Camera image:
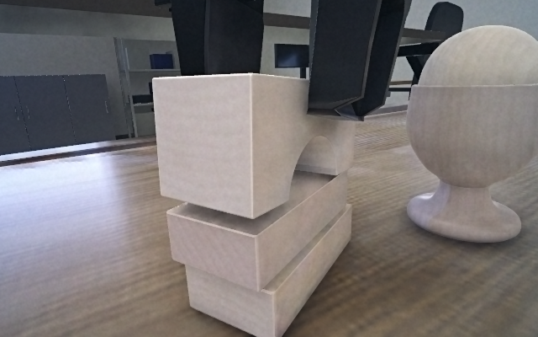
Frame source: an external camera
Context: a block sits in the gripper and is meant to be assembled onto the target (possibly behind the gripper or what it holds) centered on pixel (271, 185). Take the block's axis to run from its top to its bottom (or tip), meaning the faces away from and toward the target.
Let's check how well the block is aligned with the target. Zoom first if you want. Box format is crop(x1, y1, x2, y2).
crop(60, 30, 360, 330)
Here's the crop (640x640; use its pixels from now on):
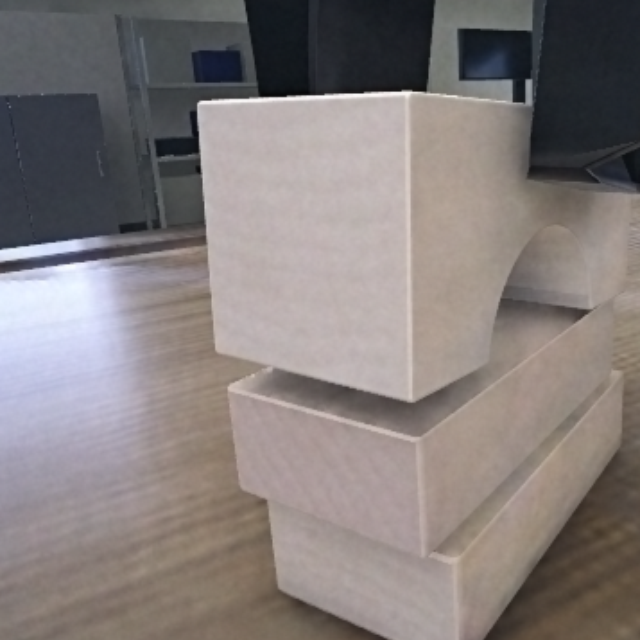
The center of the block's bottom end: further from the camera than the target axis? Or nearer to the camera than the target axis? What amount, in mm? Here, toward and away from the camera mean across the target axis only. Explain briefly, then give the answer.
Bottom at (456,318), target at (452,331)
Gap along the axis ≈ 2.5 mm
Pushed straight on, it lands at (456,334)
Its miss has a component of 3.4 px nearer to the camera
Scale that way ≈ 2.21 px/mm
Offset = 3.4 / 2.21 = 1.5 mm
=> nearer, 1.5 mm
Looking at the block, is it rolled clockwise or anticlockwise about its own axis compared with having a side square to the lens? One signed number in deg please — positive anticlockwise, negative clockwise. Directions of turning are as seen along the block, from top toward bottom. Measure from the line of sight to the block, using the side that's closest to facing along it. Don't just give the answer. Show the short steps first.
Across its bottom, its midline runs from (377,305) to (549,333)
Square to the camera, that would run from (355,317) to (557,319)
So it's rolled about 32° clockwise
=> -32
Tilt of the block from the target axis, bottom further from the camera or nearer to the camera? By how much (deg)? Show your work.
If it were straight, the block would be seen about 72° from end-on
It's seen about 76° from end-on
Its top leans 76 - 72 = 4° further from the camera, so its bottom points nearer to the camera
=> nearer, 4°
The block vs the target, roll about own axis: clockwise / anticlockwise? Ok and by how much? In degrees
clockwise, 1°
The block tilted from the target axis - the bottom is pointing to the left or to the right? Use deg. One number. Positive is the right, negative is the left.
-2
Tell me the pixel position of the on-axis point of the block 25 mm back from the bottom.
(457,140)
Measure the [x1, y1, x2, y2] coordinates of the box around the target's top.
[220, 275, 618, 439]
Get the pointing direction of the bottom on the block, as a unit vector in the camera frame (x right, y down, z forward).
[0.00, 0.98, 0.22]
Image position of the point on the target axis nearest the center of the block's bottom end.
(451,315)
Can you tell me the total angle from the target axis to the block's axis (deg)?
4°
